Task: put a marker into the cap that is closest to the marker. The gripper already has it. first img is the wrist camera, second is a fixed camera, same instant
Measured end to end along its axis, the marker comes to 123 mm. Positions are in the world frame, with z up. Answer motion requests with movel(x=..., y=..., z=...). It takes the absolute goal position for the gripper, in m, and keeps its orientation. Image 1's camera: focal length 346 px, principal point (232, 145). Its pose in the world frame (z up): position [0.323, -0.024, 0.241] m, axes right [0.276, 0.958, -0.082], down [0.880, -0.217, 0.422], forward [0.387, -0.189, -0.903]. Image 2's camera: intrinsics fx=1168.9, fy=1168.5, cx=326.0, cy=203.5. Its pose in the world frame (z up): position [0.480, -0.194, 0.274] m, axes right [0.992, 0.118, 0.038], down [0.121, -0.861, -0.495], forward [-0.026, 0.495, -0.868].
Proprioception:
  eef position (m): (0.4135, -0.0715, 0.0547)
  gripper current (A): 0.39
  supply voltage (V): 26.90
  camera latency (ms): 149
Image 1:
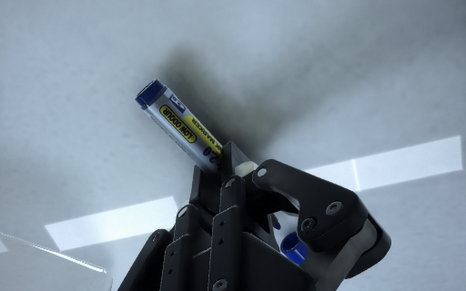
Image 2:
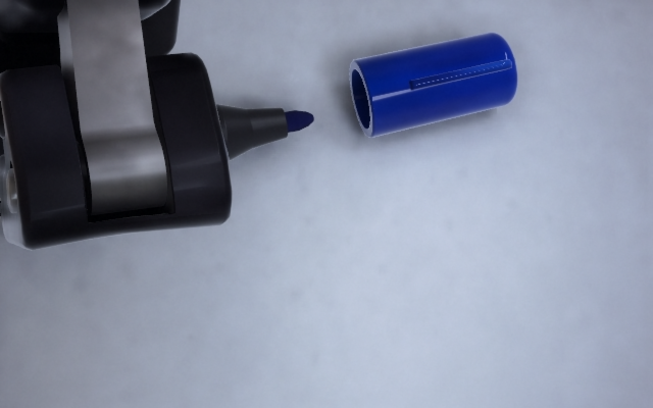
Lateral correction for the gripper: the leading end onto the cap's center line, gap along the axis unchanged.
movel(x=0.4133, y=-0.0710, z=0.0570)
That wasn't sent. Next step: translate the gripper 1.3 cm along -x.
movel(x=0.4005, y=-0.0715, z=0.0547)
